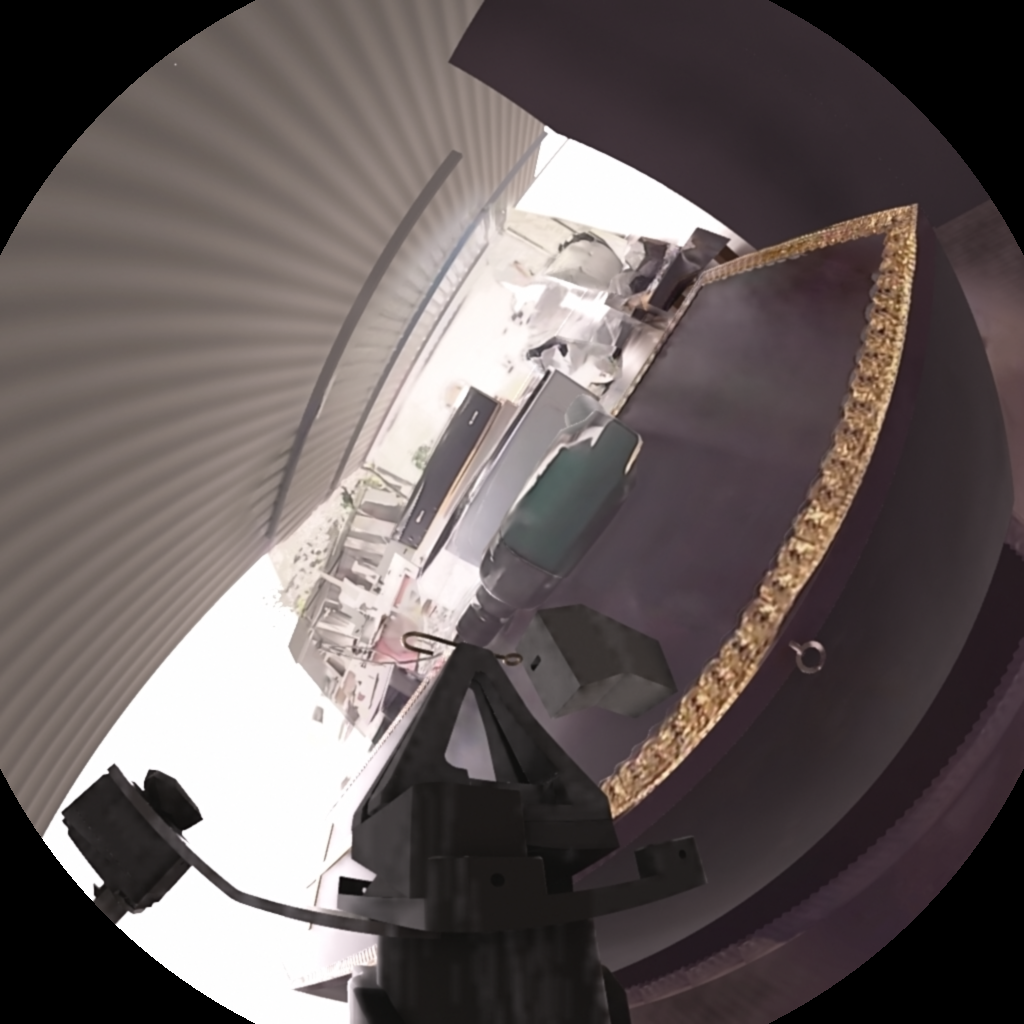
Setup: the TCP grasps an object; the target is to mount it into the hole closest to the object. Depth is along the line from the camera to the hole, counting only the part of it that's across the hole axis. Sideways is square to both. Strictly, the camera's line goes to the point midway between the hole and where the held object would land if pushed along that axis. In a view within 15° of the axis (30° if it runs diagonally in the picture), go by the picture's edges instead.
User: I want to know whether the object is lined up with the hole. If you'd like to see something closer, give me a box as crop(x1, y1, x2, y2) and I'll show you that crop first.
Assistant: crop(460, 630, 560, 730)
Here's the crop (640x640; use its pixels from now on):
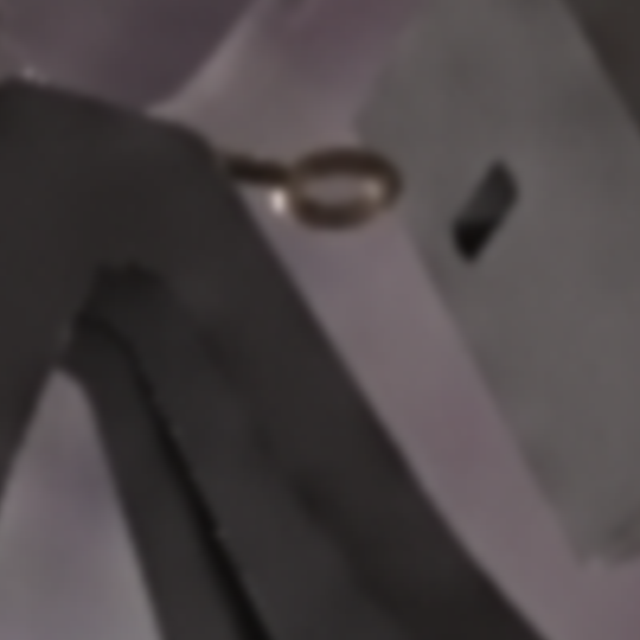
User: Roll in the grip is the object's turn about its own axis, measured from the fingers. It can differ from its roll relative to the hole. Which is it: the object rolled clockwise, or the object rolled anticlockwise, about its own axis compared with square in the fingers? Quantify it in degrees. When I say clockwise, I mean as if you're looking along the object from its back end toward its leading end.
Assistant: clockwise, 1 degree
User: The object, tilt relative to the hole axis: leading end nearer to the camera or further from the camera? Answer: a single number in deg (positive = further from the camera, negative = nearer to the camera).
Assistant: -1
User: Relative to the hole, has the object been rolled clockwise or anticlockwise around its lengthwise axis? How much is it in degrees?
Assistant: clockwise, 1 degree
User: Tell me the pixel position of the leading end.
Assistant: [394, 201]
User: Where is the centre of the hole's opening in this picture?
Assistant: [484, 212]
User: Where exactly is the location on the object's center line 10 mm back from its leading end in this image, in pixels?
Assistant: [257, 171]
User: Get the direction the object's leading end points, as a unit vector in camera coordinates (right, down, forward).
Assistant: [0.88, 0.34, 0.33]
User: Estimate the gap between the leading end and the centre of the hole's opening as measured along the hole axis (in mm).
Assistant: 6.6 mm
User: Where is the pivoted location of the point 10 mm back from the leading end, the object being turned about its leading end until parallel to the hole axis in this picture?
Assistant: [260, 226]
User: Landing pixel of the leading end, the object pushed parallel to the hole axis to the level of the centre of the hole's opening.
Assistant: [478, 184]
